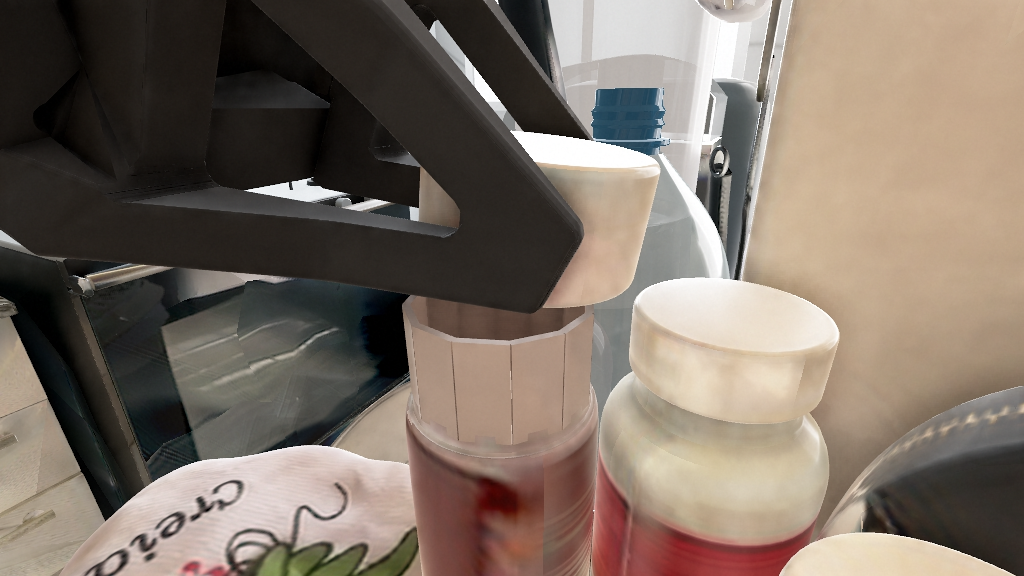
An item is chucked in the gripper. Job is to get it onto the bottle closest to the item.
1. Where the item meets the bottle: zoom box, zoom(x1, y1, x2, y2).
zoom(320, 90, 710, 480)
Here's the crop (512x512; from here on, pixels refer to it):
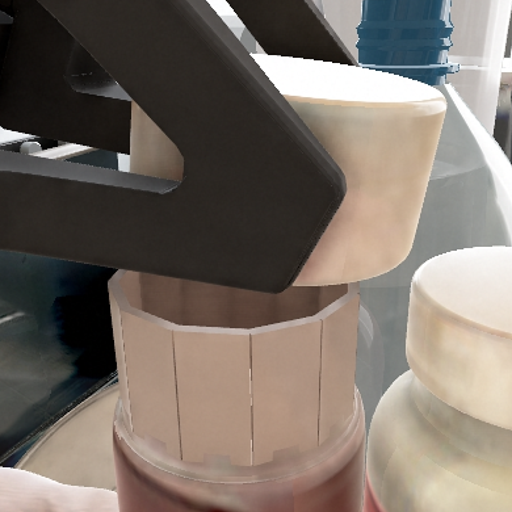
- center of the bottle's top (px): (235, 274)
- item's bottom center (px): (269, 227)
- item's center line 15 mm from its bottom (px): (283, 122)
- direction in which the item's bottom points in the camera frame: [-0.11, 0.91, 0.41]
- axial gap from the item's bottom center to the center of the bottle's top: 4.6 mm
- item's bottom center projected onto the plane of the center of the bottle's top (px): (269, 257)
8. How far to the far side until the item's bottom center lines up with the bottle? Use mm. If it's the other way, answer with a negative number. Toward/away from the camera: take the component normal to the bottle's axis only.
-6.0
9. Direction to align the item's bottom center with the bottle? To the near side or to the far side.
near side
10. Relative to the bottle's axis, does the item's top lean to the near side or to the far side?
near side
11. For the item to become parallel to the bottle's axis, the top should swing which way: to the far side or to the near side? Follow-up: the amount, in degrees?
2° to the far side
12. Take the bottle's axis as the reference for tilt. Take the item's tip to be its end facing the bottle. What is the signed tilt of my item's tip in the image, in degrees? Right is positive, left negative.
-7°
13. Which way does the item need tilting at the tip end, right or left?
Right
